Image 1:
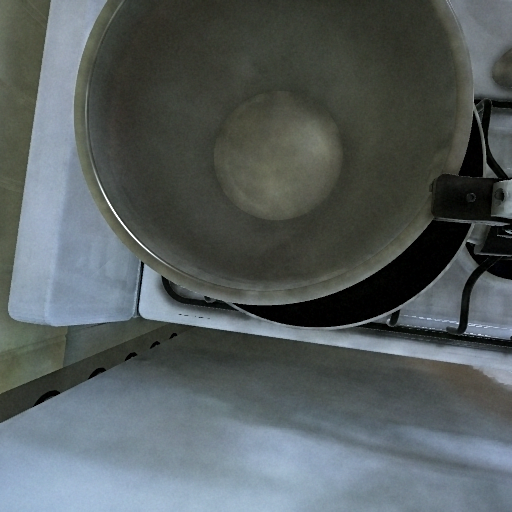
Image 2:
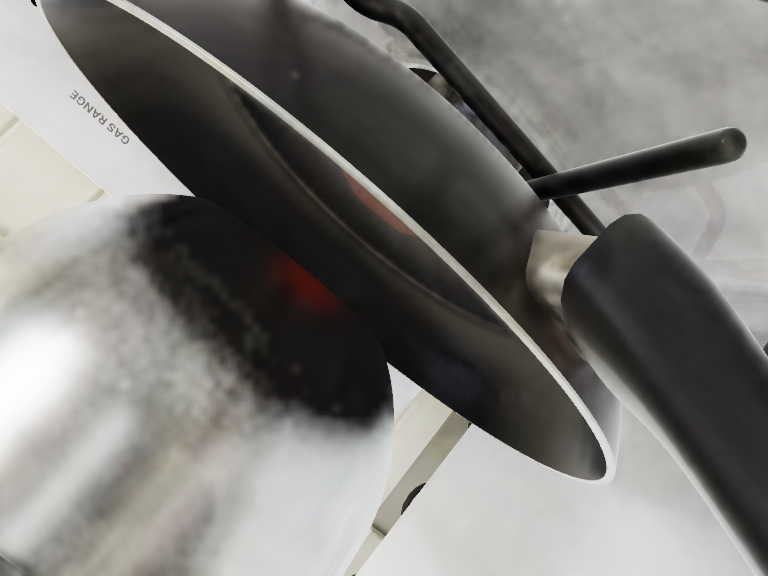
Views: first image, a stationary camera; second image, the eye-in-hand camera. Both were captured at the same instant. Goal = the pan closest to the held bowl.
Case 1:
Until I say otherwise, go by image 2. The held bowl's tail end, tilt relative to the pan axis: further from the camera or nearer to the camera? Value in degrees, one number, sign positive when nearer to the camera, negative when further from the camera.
-1
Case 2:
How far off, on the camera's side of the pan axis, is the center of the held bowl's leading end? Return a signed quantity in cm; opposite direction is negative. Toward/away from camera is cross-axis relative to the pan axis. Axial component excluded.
-2.97
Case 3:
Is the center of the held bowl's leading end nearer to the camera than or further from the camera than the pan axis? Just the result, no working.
further
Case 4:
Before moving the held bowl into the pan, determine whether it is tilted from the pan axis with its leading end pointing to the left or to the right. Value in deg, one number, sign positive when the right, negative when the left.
-1
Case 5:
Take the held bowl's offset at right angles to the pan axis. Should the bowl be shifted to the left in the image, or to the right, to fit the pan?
It should be shifted to the right.
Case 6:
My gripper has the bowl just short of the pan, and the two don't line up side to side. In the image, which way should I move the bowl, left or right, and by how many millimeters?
Right, 8.6 mm
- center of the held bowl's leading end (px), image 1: [277, 156]
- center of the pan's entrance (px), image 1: [314, 166]
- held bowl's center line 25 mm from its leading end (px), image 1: [274, 147]
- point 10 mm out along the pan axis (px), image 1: [314, 163]
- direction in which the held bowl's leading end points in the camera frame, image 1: [0.12, 0.01, 0.99]
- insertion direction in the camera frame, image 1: [0.11, 0.03, 0.99]
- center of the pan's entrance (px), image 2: [320, 272]
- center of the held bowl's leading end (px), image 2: [292, 274]
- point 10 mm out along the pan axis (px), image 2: [305, 290]
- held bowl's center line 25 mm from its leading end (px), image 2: [258, 316]
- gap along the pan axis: 0.53 cm
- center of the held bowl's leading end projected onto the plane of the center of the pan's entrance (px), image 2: [300, 266]
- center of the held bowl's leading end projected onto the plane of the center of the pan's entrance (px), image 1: [277, 157]
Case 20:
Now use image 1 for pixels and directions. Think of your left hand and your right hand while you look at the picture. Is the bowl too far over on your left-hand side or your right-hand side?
It's too far over on the left-hand side.
